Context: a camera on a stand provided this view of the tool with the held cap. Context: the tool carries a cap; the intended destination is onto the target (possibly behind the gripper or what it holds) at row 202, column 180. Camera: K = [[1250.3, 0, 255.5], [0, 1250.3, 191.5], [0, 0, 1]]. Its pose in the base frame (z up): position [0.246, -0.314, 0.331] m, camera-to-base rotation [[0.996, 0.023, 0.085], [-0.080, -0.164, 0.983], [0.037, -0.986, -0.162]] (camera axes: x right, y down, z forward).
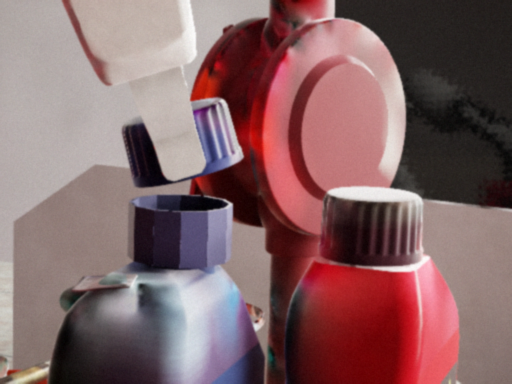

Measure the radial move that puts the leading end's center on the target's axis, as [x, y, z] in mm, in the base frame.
[-3.3, -21.5, 0.0]
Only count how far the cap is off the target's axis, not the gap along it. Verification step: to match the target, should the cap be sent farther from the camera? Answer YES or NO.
NO
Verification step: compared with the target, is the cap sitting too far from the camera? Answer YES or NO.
YES
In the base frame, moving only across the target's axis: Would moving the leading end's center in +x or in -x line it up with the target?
-x
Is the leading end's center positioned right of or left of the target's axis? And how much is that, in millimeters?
3 mm right
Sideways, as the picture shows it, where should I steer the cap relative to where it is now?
Further left
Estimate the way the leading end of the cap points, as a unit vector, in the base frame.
[0.28, 0.00, -0.96]
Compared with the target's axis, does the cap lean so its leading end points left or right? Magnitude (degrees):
16.1° right
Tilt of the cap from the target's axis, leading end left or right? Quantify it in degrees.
16.1° right
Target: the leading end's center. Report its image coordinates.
[188, 170]
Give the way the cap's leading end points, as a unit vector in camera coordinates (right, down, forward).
[0.24, 0.95, 0.18]
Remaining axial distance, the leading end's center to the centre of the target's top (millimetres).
10 mm
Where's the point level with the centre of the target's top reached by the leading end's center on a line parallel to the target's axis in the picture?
[187, 194]
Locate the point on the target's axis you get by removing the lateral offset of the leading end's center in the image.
[181, 178]
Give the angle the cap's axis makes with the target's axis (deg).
16.1
